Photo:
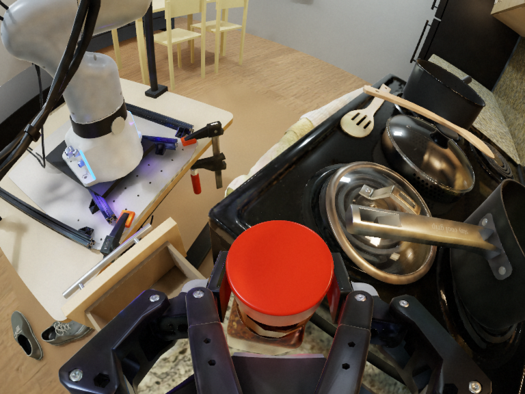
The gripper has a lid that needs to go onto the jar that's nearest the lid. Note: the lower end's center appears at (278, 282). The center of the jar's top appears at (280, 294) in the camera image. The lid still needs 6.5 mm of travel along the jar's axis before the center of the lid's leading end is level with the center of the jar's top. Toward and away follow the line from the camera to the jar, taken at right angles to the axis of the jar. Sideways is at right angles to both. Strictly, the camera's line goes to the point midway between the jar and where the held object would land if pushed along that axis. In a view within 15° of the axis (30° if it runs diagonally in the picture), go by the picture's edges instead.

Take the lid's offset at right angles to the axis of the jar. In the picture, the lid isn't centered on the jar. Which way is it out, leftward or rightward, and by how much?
Leftward, 4.3 mm

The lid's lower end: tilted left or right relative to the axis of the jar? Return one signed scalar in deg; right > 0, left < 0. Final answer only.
8

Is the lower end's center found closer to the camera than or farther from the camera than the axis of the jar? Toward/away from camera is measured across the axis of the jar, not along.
farther

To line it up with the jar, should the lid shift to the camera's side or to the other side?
the camera's side
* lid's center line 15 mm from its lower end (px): (279, 273)
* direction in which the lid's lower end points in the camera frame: [0.04, 0.63, 0.77]
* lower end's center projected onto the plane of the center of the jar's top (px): (277, 286)
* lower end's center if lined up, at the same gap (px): (282, 291)
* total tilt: 9 deg
